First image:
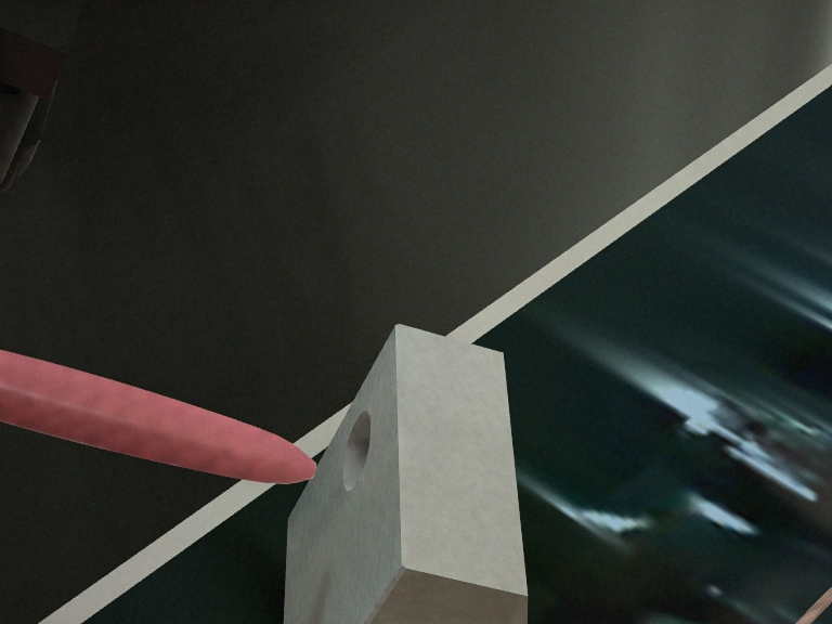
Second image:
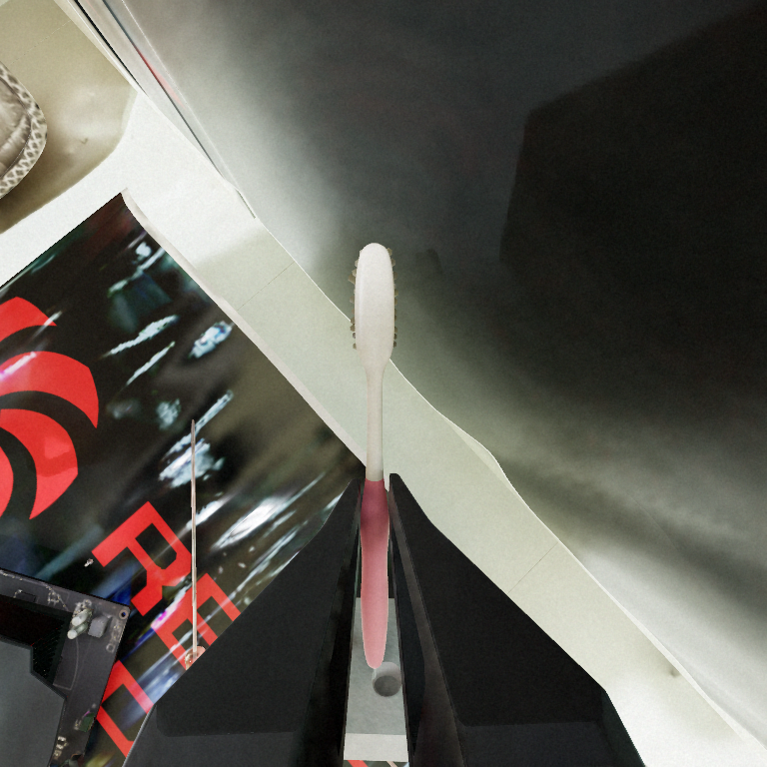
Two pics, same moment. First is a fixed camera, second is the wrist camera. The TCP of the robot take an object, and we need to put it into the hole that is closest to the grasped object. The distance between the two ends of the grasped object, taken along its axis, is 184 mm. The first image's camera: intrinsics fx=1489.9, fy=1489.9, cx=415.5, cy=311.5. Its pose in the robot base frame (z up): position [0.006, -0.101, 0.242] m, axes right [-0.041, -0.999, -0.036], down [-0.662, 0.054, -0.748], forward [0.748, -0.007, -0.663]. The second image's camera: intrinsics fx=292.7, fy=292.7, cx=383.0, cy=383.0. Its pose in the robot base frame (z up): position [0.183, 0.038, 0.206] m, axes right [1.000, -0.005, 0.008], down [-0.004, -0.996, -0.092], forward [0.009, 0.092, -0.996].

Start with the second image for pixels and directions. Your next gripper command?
Move the object 6 mm right. Then slide it straight in.
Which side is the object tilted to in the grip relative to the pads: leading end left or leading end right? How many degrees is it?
0°
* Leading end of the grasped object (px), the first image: [314, 470]
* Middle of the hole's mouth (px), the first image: [356, 450]
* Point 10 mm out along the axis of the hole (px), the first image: [302, 436]
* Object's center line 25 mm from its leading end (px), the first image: [173, 432]
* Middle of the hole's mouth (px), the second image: [386, 678]
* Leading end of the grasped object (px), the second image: [374, 665]
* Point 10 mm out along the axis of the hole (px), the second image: [386, 665]
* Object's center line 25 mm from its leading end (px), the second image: [374, 632]
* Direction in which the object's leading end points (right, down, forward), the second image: [-0.01, 0.94, 0.35]
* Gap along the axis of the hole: 7 mm
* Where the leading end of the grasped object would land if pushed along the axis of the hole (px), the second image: [374, 675]
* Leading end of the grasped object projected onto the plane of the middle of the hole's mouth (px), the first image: [354, 480]
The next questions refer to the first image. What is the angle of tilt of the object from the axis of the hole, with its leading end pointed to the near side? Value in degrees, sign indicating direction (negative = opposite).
0
